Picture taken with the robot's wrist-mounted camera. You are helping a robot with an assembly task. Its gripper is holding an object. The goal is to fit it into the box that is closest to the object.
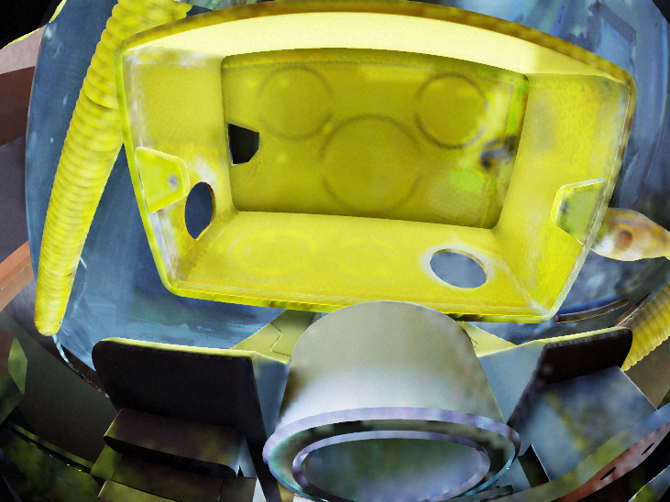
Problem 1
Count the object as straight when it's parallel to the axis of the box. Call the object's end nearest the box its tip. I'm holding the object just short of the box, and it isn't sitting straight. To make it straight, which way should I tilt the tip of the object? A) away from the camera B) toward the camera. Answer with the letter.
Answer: B
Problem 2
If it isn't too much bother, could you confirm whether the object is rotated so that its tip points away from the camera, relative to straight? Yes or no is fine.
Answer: Yes
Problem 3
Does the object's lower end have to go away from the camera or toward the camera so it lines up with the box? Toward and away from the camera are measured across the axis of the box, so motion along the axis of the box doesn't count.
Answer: Toward
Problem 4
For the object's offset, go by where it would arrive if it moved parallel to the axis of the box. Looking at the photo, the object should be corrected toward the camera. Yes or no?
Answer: Yes
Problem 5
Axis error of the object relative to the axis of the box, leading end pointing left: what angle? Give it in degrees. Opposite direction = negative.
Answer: 1
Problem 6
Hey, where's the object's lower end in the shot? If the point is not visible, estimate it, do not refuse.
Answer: (382, 377)
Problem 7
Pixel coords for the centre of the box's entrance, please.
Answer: (378, 183)
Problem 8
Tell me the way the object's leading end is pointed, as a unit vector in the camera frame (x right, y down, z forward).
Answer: [0.14, -0.47, 0.87]
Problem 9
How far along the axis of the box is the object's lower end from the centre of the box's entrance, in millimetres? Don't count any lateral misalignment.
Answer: 18.0 mm
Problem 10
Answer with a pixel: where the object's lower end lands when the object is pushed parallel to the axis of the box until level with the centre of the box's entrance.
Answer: (382, 316)
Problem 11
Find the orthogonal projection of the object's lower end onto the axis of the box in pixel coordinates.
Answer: (382, 229)
